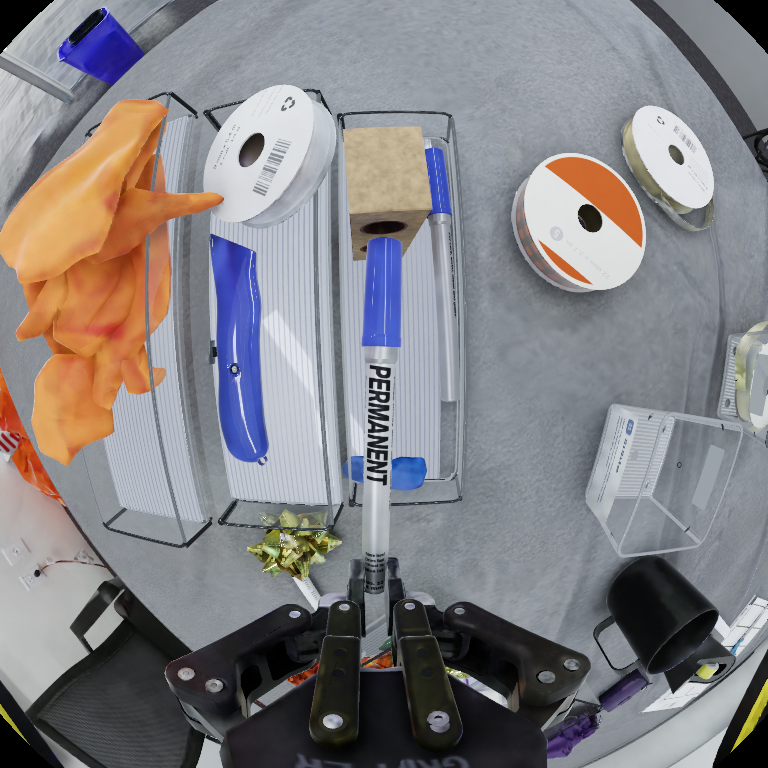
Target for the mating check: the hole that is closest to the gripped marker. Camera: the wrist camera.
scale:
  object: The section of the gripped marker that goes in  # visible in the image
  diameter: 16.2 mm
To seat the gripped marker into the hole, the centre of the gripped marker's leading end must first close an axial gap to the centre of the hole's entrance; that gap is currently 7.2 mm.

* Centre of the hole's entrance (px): (383, 228)
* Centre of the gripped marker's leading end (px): (384, 242)
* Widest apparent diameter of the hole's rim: 43 px
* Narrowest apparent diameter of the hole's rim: 12 px
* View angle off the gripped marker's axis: 70 degrees
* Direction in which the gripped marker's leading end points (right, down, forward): [0.03, -1.00, -0.05]
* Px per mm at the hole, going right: 2.2
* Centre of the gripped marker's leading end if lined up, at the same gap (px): (385, 243)
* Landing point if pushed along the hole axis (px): (383, 228)
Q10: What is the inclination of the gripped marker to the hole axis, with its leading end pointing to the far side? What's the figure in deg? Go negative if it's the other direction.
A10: 6
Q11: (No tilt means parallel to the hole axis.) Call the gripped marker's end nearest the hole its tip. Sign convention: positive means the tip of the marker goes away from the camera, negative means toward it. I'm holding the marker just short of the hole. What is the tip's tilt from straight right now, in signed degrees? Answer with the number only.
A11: 6
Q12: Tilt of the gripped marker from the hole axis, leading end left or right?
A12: Right
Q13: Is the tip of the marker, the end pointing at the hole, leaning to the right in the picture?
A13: Yes
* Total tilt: 9 degrees
